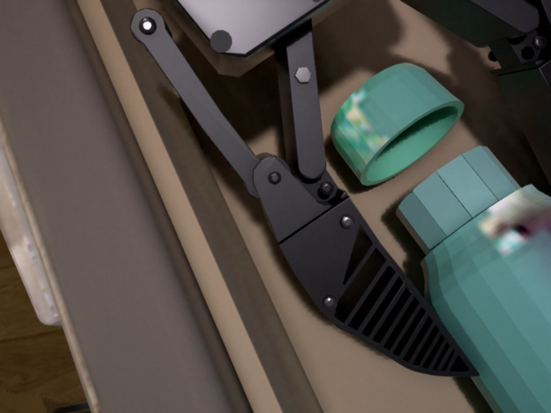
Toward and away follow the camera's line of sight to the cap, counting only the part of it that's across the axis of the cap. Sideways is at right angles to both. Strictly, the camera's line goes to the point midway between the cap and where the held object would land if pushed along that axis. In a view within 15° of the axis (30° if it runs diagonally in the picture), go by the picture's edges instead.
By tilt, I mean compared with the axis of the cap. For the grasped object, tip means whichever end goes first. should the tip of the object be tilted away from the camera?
yes

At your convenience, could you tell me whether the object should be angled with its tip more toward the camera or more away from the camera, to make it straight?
Away
